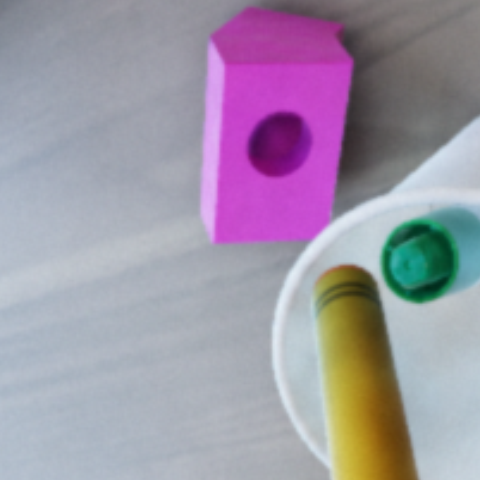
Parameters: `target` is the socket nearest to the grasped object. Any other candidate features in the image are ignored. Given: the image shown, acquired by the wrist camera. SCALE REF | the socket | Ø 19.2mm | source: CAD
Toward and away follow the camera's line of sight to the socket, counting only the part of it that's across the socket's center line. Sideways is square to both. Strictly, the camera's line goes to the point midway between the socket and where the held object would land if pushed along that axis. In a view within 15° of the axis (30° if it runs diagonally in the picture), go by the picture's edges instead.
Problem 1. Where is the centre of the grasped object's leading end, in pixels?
(344, 293)

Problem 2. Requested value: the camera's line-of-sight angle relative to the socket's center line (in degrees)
27 degrees

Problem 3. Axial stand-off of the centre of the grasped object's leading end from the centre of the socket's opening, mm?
80.5 mm

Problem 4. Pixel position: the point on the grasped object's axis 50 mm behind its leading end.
(365, 421)

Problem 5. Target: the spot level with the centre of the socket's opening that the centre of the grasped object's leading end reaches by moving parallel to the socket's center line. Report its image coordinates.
(269, 148)

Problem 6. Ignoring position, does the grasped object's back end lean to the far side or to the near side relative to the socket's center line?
near side

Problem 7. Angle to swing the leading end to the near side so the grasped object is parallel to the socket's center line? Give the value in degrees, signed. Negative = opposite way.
6

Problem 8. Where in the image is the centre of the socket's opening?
(279, 145)
